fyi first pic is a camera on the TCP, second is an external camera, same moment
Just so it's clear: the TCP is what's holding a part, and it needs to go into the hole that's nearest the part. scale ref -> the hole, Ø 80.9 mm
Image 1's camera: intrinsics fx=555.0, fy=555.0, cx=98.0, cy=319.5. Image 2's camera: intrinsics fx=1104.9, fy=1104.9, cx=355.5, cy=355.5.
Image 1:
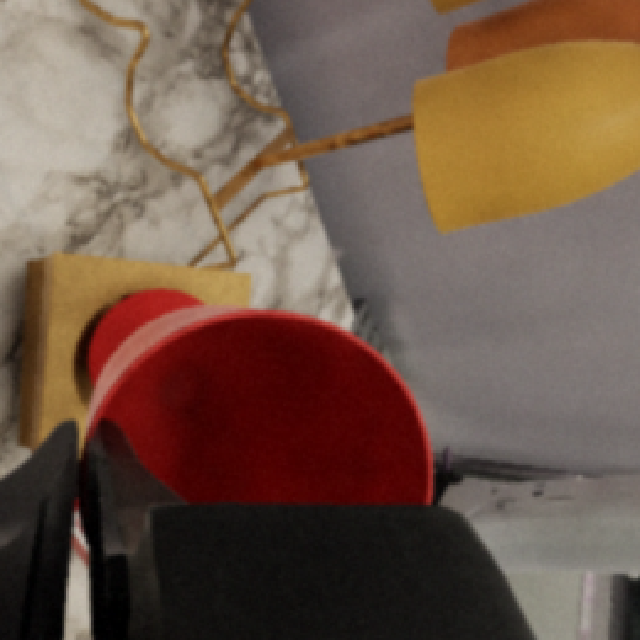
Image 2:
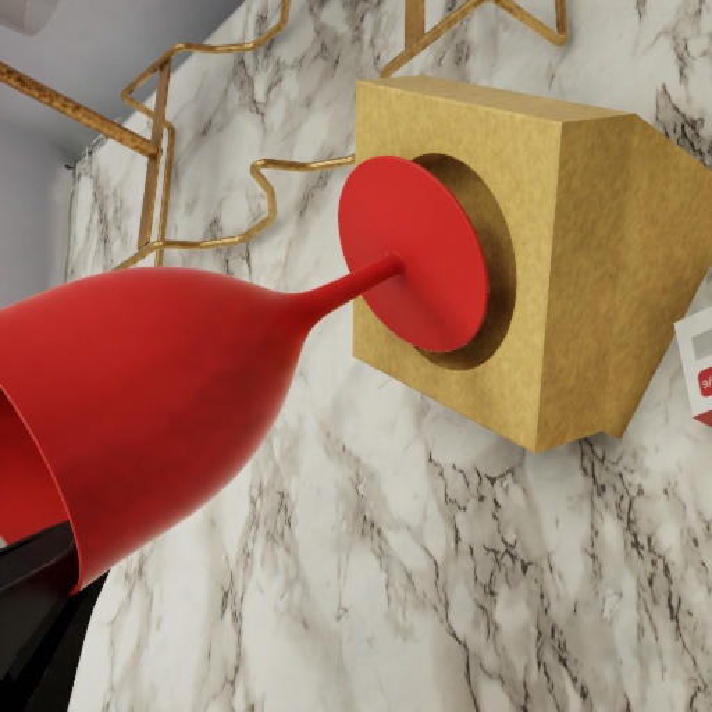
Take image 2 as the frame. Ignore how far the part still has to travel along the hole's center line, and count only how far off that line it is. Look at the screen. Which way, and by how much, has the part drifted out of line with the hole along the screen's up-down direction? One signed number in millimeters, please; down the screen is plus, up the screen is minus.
-5 mm
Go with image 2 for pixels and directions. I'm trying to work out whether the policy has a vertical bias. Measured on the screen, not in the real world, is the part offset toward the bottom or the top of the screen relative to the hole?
Top
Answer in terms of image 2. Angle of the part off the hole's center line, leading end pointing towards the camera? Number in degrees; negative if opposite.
-3
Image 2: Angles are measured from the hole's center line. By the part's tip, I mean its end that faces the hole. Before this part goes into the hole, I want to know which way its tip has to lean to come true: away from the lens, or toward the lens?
Toward the lens
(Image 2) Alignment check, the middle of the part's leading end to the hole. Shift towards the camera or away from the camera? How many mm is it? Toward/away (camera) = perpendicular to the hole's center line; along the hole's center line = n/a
towards, 3 mm
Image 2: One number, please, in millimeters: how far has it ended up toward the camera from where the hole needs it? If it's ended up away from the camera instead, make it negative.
-3 mm
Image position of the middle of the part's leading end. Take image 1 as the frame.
(159, 360)
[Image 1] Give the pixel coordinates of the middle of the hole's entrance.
(145, 366)
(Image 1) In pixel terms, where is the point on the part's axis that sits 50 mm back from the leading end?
(175, 381)
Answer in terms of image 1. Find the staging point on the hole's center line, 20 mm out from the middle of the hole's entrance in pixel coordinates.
(157, 369)
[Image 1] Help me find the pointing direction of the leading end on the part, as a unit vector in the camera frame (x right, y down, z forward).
[-0.03, -0.11, 0.99]
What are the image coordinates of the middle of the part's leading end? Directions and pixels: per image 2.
(411, 255)
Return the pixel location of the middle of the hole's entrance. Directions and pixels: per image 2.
(441, 263)
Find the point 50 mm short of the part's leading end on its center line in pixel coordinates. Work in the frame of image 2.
(308, 308)
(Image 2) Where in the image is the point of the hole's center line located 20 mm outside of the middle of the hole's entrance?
(398, 272)
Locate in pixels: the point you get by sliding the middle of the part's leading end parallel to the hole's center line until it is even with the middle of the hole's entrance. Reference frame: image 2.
(434, 251)
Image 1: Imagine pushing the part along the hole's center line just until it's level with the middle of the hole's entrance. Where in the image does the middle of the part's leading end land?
(152, 358)
